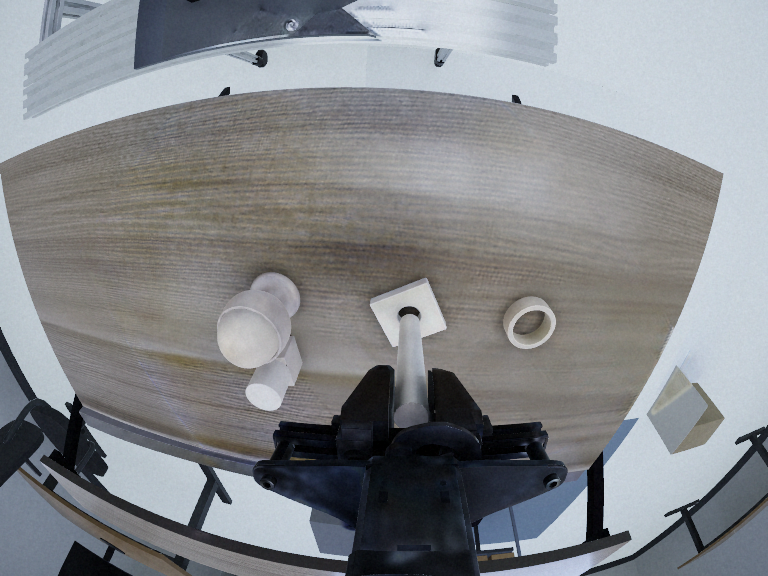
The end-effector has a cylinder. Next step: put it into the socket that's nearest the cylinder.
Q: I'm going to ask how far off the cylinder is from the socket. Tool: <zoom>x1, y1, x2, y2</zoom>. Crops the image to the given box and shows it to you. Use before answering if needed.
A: <zoom>350, 290, 460, 400</zoom>
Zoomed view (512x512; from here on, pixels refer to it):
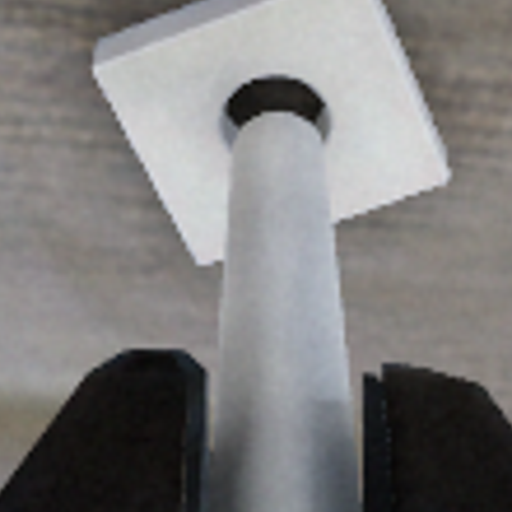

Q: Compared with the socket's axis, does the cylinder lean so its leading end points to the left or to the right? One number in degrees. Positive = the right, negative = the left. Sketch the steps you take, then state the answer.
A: Leading end at (277, 155)
50 mm back along its center line: (285, 281)
If it were straight, that would be at (283, 362)
The difference has a component of 3.9 px to the right
At about 7.73 px/mm, that's 3.9 / 7.73 = 0.5 mm
Its tail end leans asin(0.5 / 50) = 1° that way, so its leading end points to the left
Answer: -1

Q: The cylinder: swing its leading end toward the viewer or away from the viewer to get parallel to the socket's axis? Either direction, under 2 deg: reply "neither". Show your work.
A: Leading end at (277, 155)
50 mm back along its center line: (285, 281)
If it were straight, that would be at (283, 362)
The difference has a component of 73.4 px toward the viewer
At about 5.95 px/mm, that's 73.4 / 5.95 = 12.3 mm
Its tail end leans asin(12.3 / 50) = 14° that way, so its leading end points away from the viewer
Answer: Toward

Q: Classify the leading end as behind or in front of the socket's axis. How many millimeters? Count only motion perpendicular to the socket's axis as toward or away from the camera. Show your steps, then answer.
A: Leading end at (277, 155), socket at (275, 124)
Gap along the axis ≈ 4.9 mm
Pushed straight in, it lands at (277, 139)
Its miss has a component of 15.2 px away from the viewer
Scale that way ≈ 5.28 px/mm
Offset = 15.2 / 5.28 = 2.9 mm
Answer: Behind, 2.9 mm

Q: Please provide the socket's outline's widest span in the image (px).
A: 108 px

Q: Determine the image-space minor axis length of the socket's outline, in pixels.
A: 91 px

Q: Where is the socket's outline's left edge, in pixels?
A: (220, 125)

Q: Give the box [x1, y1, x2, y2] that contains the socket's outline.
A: [221, 77, 328, 169]

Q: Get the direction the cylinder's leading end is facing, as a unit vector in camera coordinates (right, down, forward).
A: [0.05, -0.22, 0.97]

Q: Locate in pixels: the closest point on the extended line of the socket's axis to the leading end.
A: (275, 140)
